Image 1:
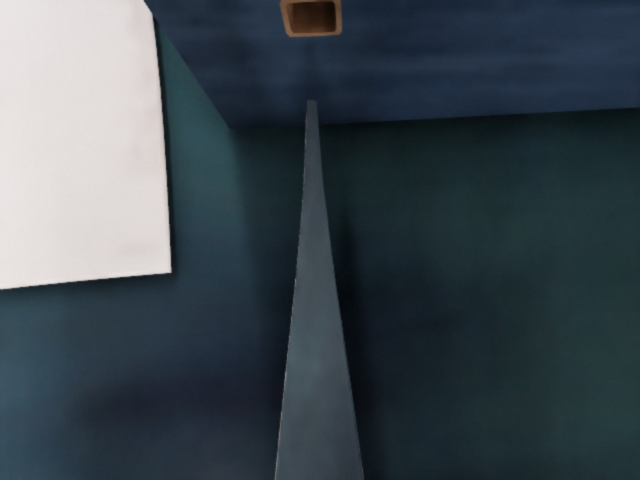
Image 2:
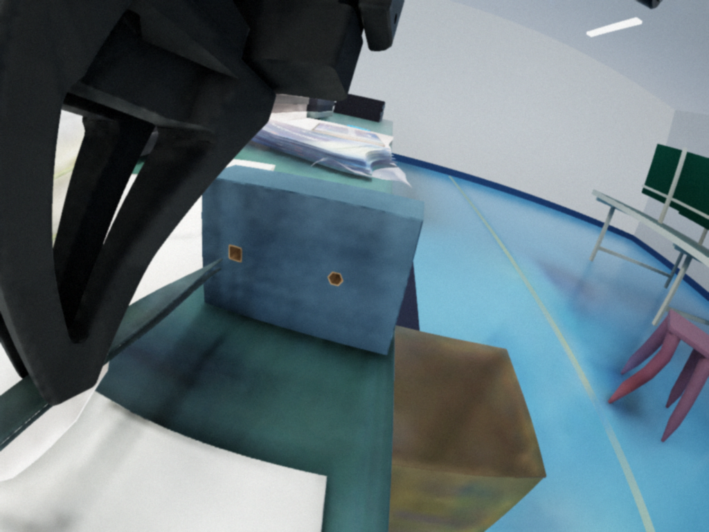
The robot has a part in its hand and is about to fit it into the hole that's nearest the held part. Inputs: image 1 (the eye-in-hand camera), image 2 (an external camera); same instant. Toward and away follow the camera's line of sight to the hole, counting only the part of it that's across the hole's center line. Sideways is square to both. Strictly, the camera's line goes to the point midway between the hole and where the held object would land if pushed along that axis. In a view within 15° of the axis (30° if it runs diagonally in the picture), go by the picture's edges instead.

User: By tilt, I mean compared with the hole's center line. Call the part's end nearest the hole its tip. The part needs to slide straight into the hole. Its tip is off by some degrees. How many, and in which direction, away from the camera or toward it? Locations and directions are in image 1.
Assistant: 5.4 degrees, away from the camera.
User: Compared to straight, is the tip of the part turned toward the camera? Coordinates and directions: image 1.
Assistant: No
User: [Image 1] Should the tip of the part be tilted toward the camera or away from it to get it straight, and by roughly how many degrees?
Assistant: Toward the camera, 5.4°
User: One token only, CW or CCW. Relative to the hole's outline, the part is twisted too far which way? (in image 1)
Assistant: CW
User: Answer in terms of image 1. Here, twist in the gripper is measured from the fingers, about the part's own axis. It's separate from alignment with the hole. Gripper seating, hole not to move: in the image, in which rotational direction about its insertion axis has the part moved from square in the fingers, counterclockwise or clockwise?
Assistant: Clockwise
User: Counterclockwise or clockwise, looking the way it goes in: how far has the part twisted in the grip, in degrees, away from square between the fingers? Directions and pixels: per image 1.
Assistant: clockwise, 5.7 degrees
